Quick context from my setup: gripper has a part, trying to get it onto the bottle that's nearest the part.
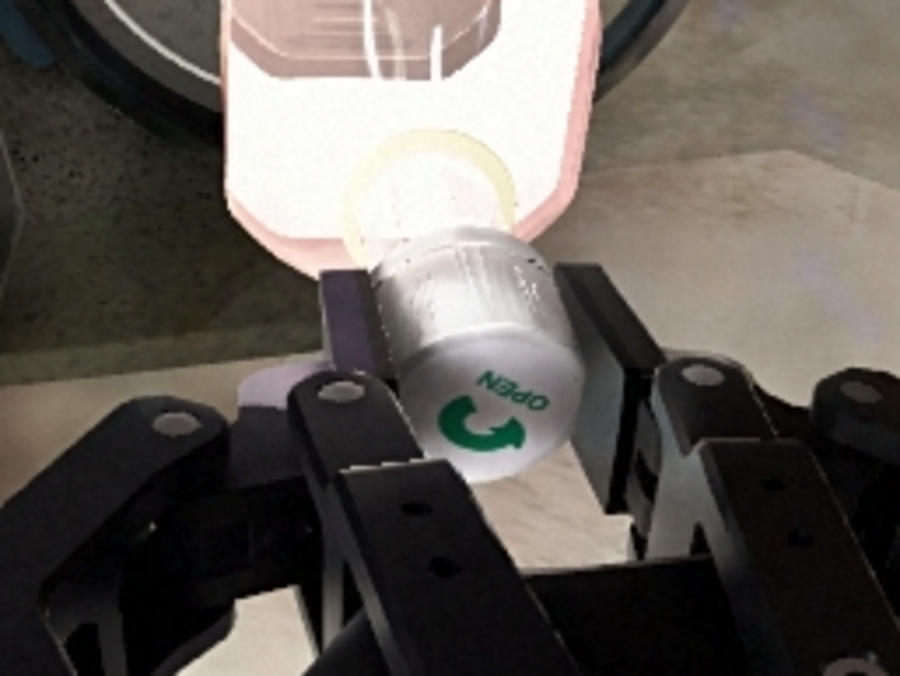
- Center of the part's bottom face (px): x=454, y=309
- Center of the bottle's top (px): x=447, y=281
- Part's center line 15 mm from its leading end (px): x=469, y=373
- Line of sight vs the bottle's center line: 38°
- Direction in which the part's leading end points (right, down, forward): [-0.04, -0.57, 0.82]
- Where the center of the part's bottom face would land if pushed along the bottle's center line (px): x=443, y=262
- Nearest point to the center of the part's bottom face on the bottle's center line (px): x=458, y=328
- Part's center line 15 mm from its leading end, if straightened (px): x=468, y=373
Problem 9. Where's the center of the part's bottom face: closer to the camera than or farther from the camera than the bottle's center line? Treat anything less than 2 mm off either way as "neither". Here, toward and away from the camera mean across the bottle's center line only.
Closer
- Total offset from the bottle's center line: 4.0 mm
